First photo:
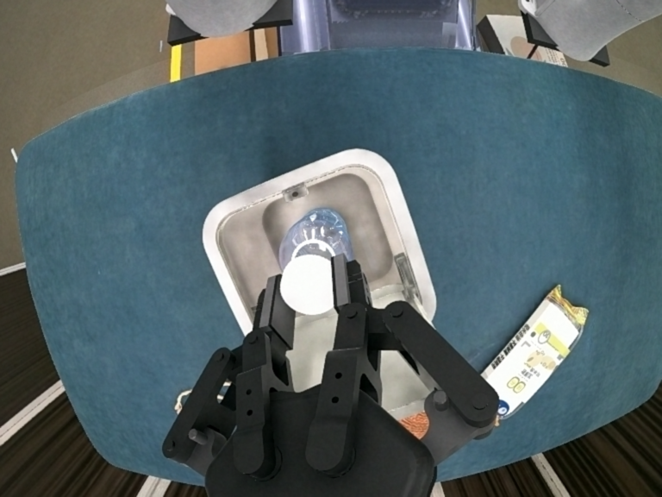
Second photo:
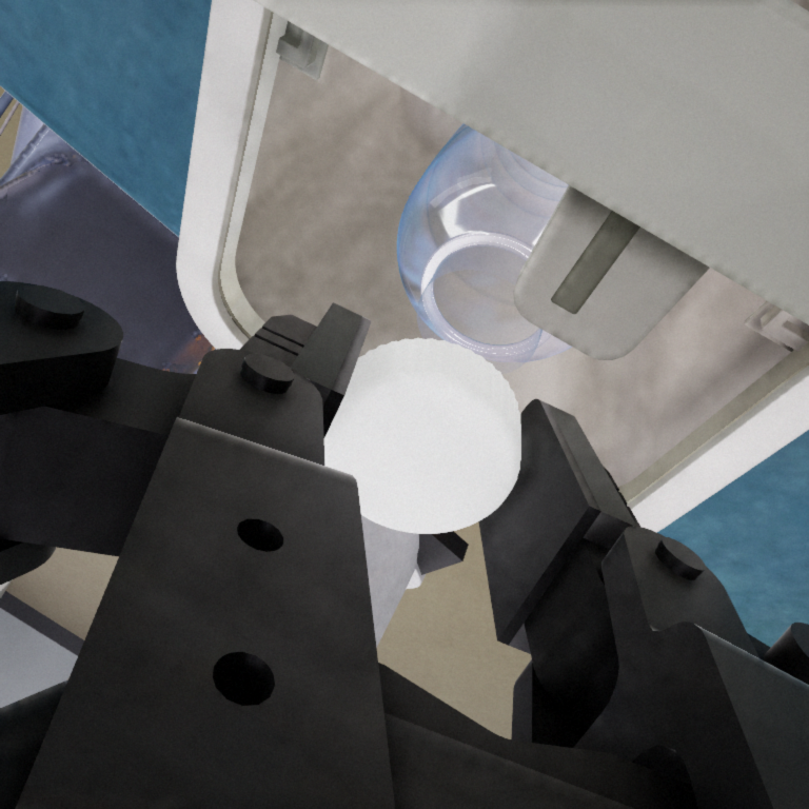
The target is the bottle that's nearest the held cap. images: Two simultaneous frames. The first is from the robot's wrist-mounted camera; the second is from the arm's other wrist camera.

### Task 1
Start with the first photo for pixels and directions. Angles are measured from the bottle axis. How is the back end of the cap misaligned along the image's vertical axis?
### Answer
Tilted down
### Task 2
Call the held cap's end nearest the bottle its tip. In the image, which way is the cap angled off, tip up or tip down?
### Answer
Tip up
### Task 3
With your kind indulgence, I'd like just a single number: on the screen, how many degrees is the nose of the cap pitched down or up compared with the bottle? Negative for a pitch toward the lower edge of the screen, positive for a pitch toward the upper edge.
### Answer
+16°
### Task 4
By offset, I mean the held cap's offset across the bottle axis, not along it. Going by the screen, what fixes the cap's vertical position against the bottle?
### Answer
Bring it higher
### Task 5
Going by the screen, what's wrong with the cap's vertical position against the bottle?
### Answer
It's low
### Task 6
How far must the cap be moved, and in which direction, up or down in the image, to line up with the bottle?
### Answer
1 mm up
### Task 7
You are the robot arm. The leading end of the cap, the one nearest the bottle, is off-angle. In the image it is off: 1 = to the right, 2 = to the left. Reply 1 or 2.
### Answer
1
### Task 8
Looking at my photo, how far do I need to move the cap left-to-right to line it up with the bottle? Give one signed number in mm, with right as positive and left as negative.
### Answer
-2 mm
